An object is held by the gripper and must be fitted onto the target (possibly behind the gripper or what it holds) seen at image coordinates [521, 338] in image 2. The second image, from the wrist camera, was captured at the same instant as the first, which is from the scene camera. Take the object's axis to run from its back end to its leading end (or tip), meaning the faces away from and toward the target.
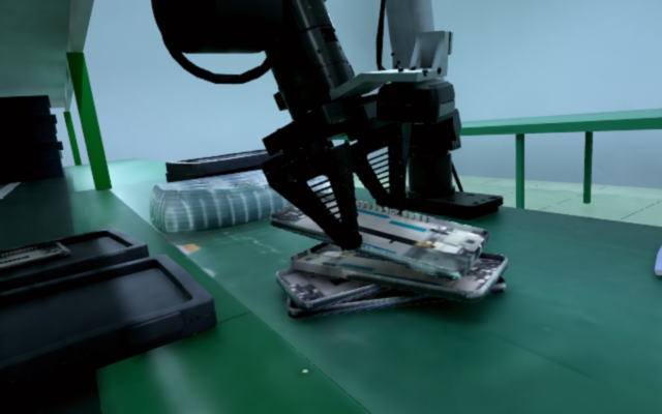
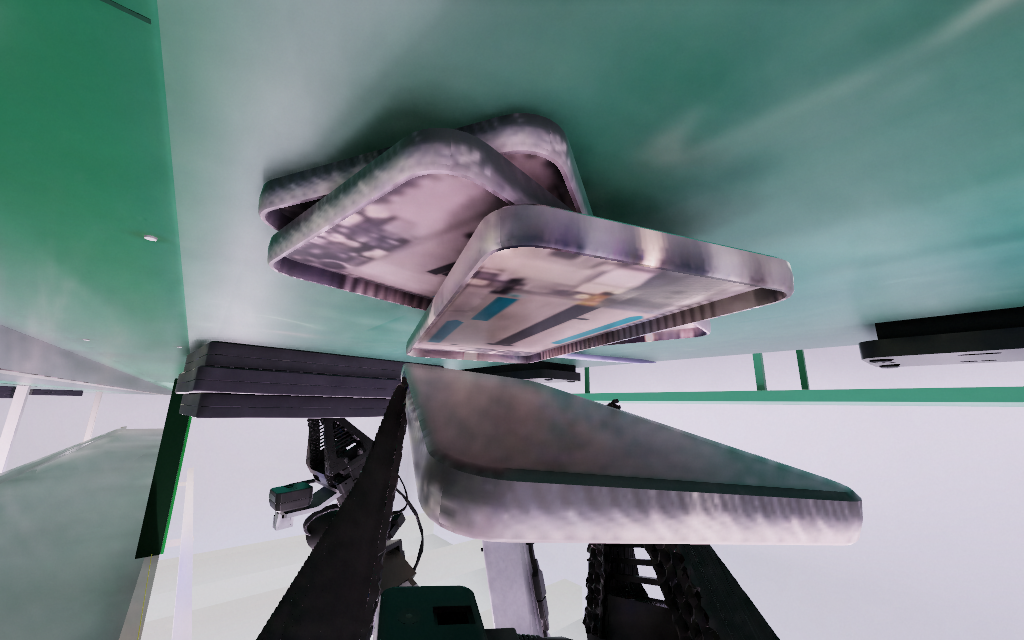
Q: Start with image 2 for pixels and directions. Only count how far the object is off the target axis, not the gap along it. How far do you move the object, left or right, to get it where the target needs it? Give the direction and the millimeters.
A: 0.6 mm right
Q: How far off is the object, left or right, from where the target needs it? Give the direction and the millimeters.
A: 0.6 mm left
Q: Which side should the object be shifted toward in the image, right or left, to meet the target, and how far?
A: Right, 0.6 mm
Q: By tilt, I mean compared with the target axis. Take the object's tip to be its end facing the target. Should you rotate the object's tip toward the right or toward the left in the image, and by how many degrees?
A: Toward the left, 8.4°
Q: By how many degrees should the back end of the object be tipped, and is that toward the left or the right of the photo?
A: 8.4°, toward the right.
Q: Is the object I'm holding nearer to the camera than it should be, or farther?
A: It's nearer than it should be.
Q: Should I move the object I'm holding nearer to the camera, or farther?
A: I should move it farther.
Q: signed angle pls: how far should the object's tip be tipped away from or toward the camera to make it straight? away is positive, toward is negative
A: +7.5°
